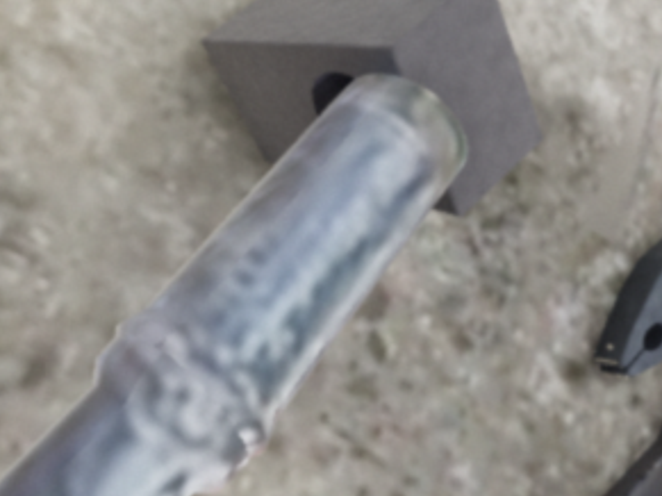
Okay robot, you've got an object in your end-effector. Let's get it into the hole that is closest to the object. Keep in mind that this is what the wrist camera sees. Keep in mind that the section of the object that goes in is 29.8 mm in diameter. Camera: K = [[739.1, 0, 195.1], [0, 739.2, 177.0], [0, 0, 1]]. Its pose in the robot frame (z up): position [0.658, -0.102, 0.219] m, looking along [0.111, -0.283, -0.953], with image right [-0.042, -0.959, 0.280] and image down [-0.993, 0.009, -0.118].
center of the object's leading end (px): [400, 130]
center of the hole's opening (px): [358, 125]
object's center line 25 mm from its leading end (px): [338, 207]
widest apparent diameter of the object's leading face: 141 px
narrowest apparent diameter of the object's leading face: 90 px
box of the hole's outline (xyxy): [312, 71, 410, 176]
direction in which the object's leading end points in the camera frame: [0.62, -0.65, 0.44]
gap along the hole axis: 3.8 mm
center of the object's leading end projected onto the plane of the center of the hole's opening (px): [412, 119]
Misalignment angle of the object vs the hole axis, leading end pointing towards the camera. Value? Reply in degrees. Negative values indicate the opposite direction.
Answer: -8.7
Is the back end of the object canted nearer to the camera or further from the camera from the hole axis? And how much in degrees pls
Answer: 8.7 deg nearer
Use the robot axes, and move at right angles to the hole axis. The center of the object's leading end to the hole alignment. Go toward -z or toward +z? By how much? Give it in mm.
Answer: 19.7 mm -z
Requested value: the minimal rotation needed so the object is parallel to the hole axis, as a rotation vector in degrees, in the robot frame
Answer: [-8, -6, -6]
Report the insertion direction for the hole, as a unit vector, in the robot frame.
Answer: [0.59, -0.80, 0.00]
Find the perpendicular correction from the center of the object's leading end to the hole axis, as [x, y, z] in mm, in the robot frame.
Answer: [2.5, 1.9, -19.7]
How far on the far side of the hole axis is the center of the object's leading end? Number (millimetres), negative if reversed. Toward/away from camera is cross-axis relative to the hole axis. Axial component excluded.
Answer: -18.7
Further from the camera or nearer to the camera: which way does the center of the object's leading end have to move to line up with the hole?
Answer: further
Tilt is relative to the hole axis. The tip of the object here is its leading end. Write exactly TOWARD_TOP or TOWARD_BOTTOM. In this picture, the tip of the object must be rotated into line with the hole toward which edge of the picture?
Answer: TOWARD_BOTTOM
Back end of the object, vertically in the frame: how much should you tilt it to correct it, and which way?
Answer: 7.8°, up
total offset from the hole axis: 19.9 mm
